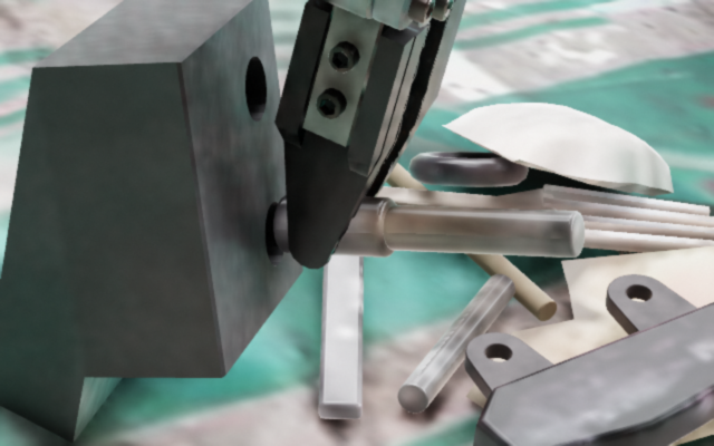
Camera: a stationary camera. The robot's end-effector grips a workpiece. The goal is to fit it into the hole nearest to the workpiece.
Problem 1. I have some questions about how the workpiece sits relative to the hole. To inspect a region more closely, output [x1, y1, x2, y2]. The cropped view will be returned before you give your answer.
[160, 80, 480, 400]
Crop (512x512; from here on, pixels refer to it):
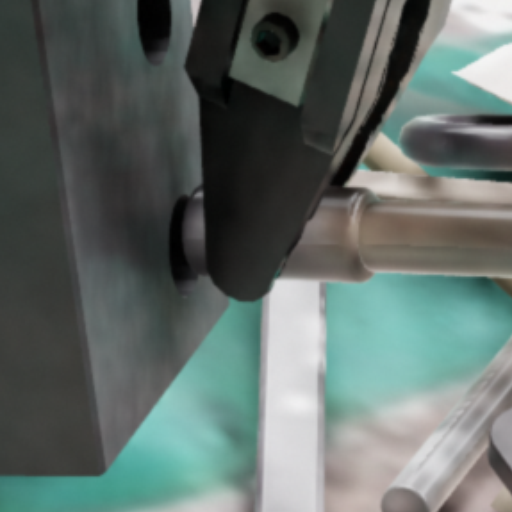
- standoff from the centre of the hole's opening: 2 mm
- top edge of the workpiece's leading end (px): (200, 181)
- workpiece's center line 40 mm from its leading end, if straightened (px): (510, 224)
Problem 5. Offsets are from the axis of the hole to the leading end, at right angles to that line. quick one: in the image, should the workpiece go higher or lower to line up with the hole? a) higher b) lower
b
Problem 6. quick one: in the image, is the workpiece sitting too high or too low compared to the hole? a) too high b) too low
a
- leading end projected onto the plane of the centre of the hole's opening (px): (182, 229)
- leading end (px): (199, 229)
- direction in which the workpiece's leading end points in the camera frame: [-0.92, -0.04, 0.39]
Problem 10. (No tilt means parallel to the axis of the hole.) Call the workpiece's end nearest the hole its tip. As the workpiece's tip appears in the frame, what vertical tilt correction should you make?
Tip tilted down
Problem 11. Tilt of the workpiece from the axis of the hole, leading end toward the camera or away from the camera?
away
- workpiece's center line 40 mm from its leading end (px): (498, 240)
